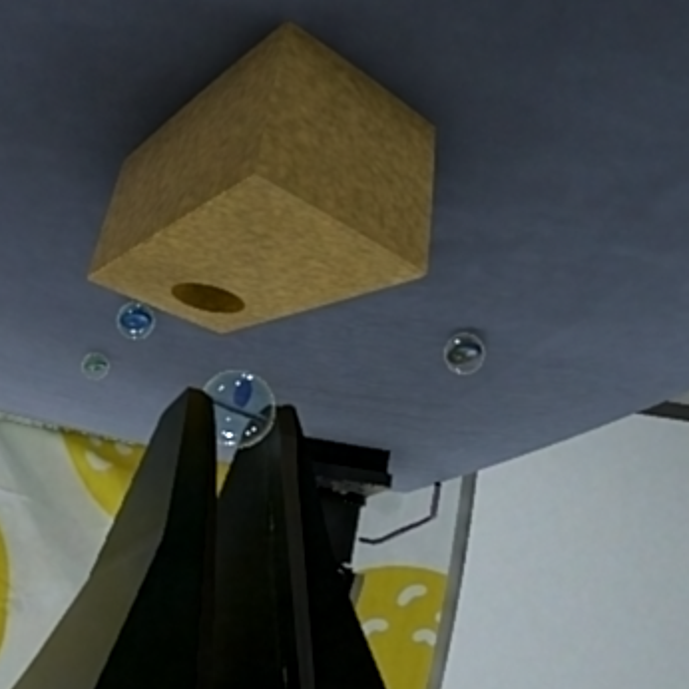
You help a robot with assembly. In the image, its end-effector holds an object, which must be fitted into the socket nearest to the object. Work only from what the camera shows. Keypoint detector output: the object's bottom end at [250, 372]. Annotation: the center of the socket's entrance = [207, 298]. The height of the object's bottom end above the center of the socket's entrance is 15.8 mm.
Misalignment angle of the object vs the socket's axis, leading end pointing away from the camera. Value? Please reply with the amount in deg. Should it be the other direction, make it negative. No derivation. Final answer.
-16
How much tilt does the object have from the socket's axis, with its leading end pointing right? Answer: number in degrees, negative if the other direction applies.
9
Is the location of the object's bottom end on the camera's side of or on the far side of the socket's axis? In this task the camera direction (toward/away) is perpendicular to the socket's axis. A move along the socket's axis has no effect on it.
camera's side
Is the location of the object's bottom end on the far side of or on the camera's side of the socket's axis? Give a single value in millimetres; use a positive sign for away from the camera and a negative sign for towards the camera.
-9.6
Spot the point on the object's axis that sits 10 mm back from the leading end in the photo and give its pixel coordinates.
[230, 423]
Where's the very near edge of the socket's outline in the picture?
[209, 284]
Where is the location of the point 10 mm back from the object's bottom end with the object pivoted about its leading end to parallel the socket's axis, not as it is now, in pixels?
[239, 426]
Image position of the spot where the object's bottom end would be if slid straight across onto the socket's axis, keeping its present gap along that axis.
[191, 372]
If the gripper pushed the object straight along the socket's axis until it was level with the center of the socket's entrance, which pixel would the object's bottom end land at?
[265, 293]
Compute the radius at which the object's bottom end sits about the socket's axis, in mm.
14.6
